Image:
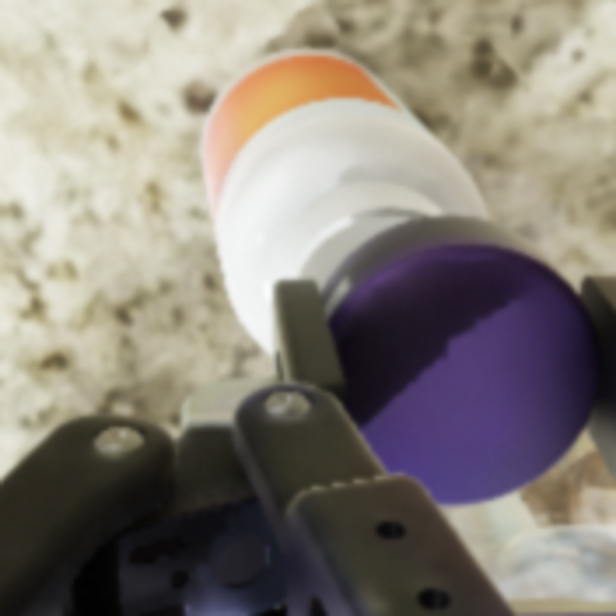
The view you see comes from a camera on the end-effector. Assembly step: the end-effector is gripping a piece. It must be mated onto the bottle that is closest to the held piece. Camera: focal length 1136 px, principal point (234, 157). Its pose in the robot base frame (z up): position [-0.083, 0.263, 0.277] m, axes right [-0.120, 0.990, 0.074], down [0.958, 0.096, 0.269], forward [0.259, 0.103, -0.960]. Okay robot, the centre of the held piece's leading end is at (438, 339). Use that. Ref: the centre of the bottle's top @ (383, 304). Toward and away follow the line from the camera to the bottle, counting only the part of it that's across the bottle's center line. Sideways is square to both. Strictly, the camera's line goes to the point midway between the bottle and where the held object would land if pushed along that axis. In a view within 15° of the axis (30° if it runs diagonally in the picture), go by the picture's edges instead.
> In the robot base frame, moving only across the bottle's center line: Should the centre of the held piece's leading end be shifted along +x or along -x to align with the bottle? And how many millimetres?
3 mm +x

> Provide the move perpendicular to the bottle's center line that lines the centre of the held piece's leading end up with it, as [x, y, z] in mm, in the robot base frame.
[2.9, -4.1, 0.0]

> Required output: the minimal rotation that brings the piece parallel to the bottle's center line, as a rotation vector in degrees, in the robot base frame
[-1, -1, 0]

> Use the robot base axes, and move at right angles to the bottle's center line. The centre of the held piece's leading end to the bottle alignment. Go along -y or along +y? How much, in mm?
4 mm -y

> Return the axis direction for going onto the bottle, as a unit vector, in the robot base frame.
[0.00, 0.00, -1.00]

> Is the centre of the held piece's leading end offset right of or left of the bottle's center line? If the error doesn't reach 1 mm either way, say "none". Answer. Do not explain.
Right

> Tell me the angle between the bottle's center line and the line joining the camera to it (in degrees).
26

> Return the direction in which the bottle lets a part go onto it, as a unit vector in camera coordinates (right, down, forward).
[-0.07, -0.27, 0.96]

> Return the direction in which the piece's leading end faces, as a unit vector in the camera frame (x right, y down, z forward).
[-0.06, -0.28, 0.96]

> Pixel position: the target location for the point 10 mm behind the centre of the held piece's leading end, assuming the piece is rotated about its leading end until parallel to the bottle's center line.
(456, 368)

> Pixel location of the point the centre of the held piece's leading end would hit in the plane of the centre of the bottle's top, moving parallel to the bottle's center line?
(410, 290)
